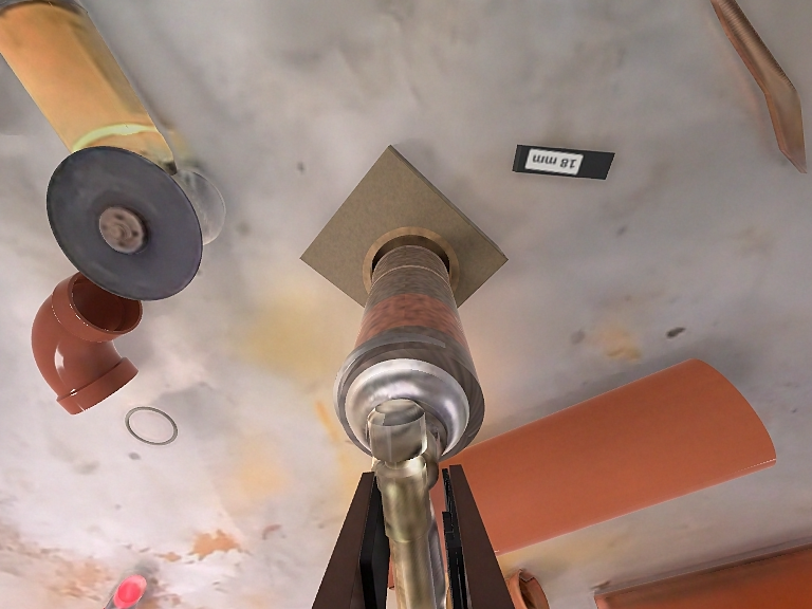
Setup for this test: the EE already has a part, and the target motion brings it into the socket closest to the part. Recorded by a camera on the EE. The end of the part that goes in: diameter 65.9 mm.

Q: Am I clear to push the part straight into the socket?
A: Not yet. Tilt the part's back end 2° farther from the camera, pivoting on its leading end. Shift the part 0.0061 m closer to the camera. Then slide it straight in.
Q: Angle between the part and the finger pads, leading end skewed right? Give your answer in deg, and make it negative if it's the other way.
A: 1
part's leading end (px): (410, 282)
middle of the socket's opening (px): (410, 274)
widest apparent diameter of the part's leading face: 76 px
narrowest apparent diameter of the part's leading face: 72 px
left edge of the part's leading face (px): (372, 282)
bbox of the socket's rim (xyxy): [370, 234, 451, 311]
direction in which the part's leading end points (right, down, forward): [0.01, -0.39, 0.92]
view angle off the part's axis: 20°
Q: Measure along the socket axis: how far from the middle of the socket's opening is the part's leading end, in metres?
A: Hard to tell at this size: about 0.0000 to 0.0280 m. A closer look would settle it.
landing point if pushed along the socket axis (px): (410, 281)
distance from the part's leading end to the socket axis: 0.0062 m
